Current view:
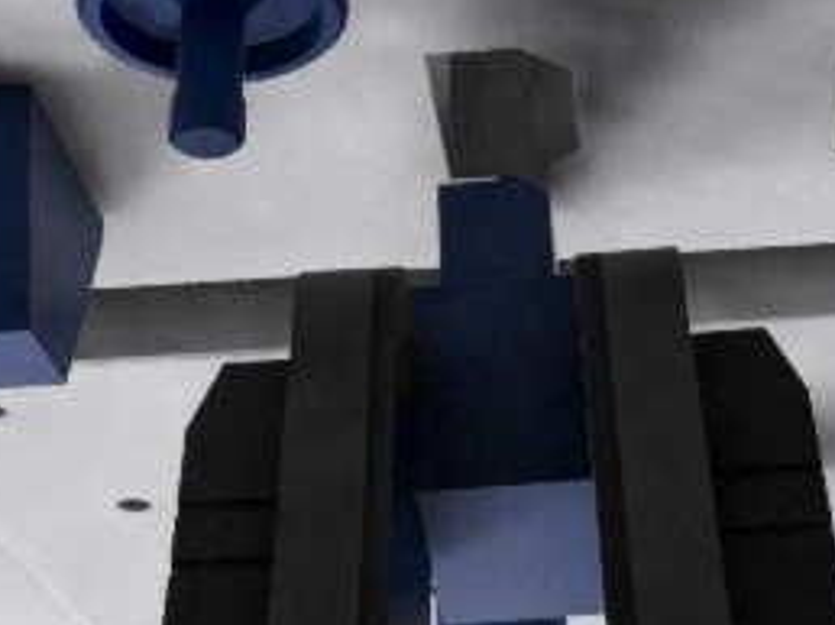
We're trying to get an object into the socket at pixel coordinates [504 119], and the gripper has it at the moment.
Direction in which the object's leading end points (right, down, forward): [-0.03, -0.78, 0.63]
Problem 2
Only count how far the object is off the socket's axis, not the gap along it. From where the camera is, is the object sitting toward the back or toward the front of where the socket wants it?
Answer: back
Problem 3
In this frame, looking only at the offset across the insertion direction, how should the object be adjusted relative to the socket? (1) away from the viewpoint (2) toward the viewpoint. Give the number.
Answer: 2
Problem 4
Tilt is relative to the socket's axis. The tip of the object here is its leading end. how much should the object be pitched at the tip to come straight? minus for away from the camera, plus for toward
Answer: +8°
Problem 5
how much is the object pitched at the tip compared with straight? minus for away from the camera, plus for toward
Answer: -8°
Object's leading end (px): (501, 242)
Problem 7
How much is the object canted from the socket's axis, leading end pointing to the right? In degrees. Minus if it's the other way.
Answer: -1
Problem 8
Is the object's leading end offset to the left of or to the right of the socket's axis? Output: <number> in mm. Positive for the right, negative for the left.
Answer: -0.6
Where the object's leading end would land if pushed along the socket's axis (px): (499, 185)
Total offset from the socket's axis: 10.4 mm
